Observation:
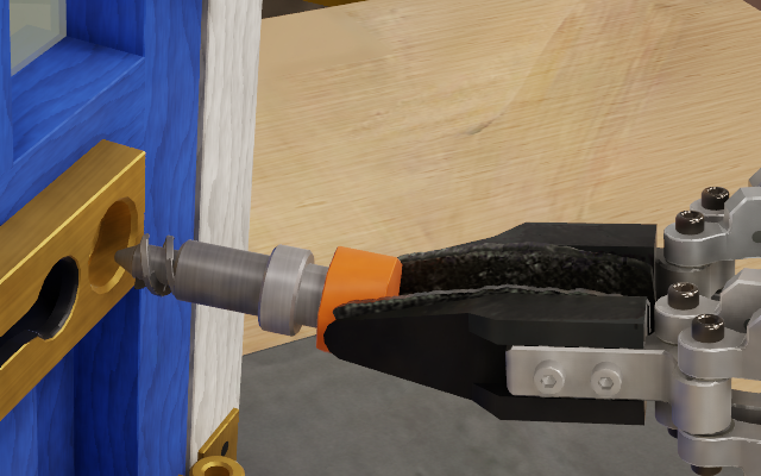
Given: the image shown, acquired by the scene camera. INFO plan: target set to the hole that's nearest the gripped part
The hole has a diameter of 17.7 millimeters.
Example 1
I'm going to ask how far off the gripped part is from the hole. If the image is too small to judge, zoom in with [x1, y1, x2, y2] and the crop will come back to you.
[60, 110, 370, 420]
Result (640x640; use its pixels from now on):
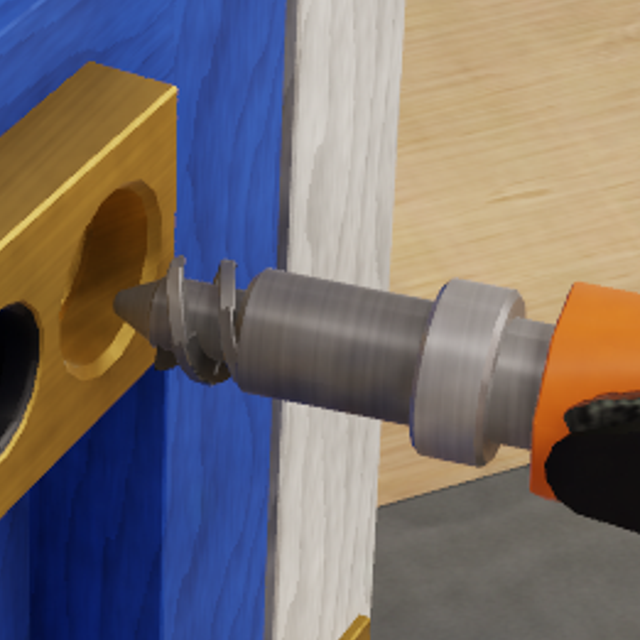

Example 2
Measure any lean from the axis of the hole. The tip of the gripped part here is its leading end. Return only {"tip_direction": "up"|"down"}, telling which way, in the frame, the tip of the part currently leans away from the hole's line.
{"tip_direction": "down"}

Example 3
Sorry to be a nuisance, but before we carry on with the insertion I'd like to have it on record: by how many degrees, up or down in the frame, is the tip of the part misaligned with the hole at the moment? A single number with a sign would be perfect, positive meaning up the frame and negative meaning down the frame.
-5.5°

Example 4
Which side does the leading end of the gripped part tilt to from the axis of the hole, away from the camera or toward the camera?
toward

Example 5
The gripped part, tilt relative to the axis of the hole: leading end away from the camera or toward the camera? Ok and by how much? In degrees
7.7° toward
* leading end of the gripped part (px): [115, 302]
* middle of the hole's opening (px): [108, 279]
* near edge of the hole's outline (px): [70, 267]
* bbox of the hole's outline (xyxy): [61, 188, 153, 369]
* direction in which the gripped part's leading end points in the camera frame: [-0.97, -0.19, 0.14]
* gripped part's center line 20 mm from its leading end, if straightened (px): [304, 359]
